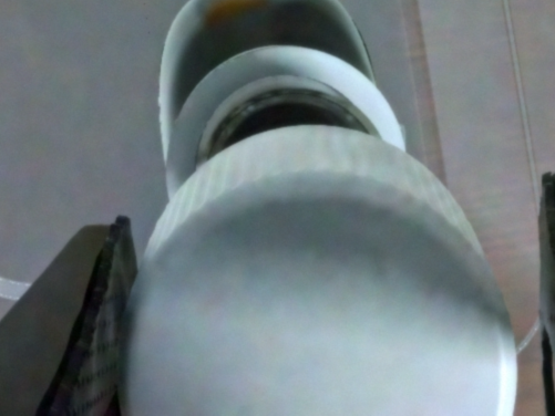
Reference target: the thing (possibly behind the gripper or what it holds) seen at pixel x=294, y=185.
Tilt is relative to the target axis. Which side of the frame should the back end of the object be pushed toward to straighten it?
Right

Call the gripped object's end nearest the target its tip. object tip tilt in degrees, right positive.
4

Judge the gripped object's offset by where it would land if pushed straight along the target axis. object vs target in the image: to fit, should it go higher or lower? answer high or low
high

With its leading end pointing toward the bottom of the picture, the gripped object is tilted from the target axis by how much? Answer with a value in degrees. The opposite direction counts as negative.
-7

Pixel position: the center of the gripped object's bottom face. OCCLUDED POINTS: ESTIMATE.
[313, 296]

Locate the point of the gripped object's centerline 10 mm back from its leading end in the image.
[315, 343]

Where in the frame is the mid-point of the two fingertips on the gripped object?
[320, 288]

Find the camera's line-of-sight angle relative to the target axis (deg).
9

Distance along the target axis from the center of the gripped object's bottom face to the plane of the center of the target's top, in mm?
Can't tell exactly when looking along the axis: roughly 23 to 36 mm. A side view would help.

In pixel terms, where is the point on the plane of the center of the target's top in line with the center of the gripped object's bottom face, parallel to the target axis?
[294, 240]
